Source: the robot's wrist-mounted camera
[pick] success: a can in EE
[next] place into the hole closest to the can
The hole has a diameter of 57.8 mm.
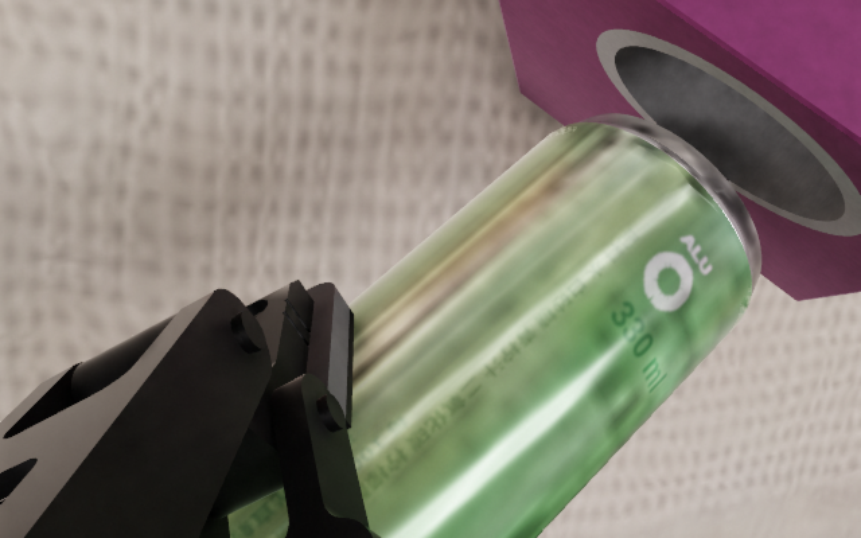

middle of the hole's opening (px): (723, 136)
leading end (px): (659, 210)
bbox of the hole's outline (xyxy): [614, 46, 844, 221]
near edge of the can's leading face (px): (710, 157)
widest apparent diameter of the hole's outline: 277 px
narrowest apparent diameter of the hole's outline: 78 px
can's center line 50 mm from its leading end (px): (497, 363)
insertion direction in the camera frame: [0.63, -0.78, -0.05]
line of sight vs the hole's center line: 75 degrees
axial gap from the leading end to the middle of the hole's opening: 20.7 mm
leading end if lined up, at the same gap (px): (661, 212)
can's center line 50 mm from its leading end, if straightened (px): (511, 390)
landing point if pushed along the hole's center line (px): (721, 134)

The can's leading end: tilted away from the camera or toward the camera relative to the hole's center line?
away

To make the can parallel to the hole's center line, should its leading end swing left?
yes

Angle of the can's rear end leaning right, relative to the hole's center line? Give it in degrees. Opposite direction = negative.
-6
